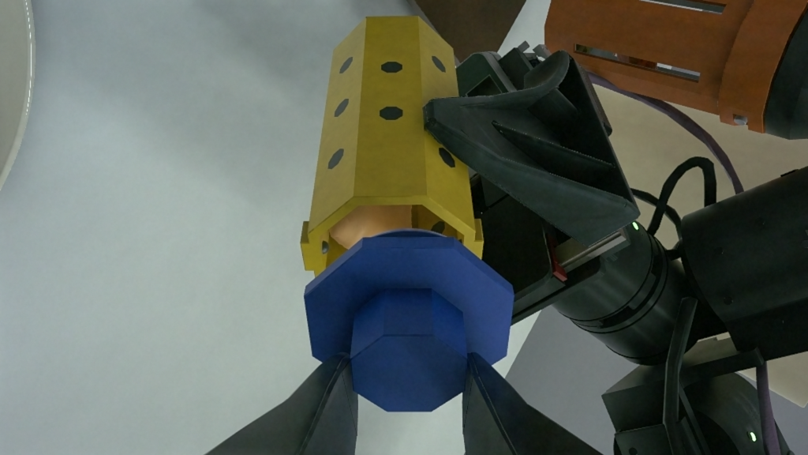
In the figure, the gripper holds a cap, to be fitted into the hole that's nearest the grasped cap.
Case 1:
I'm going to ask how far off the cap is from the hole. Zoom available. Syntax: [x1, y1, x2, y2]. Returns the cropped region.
[270, 40, 660, 430]
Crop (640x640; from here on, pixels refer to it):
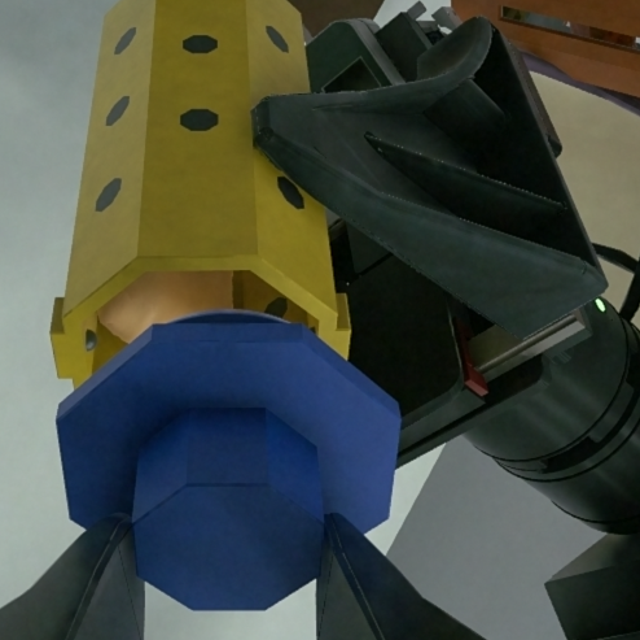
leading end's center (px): (228, 401)
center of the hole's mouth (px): (200, 355)
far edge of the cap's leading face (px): (227, 486)
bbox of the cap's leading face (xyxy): [108, 304, 348, 485]
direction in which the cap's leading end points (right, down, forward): [0.01, -0.59, 0.81]
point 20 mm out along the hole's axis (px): (199, 448)
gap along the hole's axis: 21 mm
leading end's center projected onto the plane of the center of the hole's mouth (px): (226, 303)
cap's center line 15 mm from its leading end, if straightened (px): (230, 484)

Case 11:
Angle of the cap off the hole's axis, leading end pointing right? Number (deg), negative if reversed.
1

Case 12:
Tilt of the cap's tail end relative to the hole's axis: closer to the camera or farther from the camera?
closer

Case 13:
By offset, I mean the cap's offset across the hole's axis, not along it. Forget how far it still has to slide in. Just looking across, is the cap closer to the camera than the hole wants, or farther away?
closer
